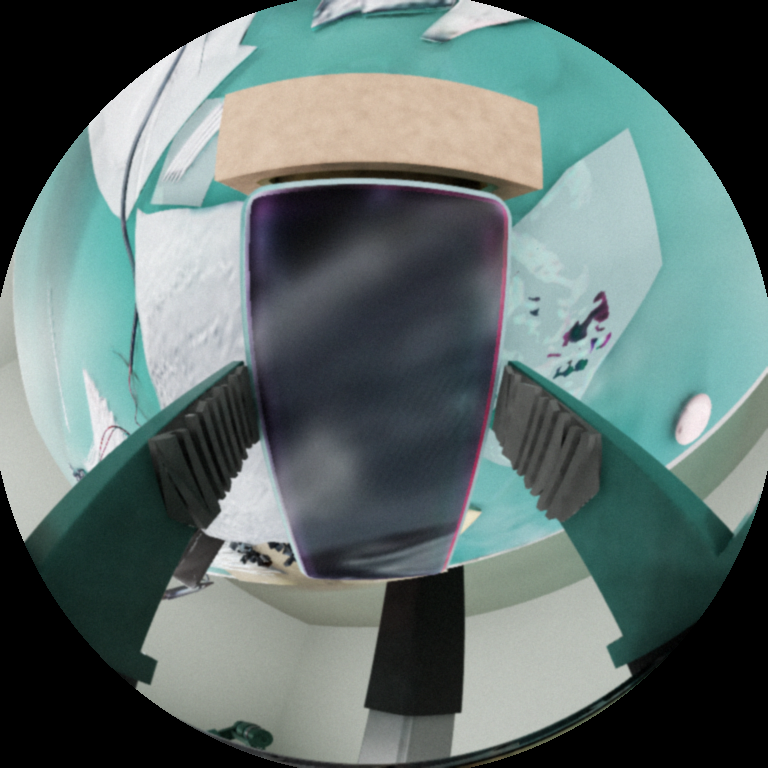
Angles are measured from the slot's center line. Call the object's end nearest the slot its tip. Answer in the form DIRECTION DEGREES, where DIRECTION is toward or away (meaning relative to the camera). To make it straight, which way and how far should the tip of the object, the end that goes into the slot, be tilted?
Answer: toward 5.1
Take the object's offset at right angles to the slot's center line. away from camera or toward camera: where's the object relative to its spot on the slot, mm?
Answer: toward camera, 21 mm
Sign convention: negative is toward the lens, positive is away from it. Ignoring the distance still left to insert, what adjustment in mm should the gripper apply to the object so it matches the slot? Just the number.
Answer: 21
